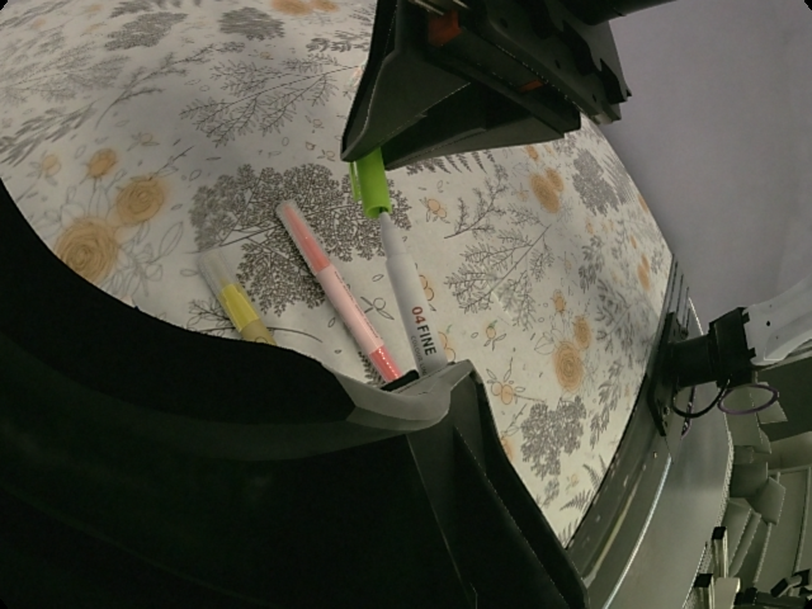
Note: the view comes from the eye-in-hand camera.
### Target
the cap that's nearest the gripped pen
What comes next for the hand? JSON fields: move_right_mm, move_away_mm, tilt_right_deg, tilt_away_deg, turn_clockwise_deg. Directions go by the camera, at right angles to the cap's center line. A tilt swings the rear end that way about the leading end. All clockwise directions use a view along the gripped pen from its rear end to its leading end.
{"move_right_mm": -1.5, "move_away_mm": 4.4, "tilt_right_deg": -7, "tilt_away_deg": 4, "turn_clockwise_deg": 0}
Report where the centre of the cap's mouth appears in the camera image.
(377, 211)
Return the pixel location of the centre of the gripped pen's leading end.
(381, 207)
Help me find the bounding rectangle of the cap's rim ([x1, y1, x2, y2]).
[367, 206, 388, 217]
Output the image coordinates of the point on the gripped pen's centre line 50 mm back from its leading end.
(420, 329)
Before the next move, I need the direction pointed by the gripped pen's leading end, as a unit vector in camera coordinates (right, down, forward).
[-0.29, -0.91, 0.28]
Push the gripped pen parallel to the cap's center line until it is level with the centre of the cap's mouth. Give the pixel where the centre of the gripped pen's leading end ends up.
(380, 205)
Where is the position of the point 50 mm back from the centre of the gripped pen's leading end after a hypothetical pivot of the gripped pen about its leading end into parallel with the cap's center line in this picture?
(404, 335)
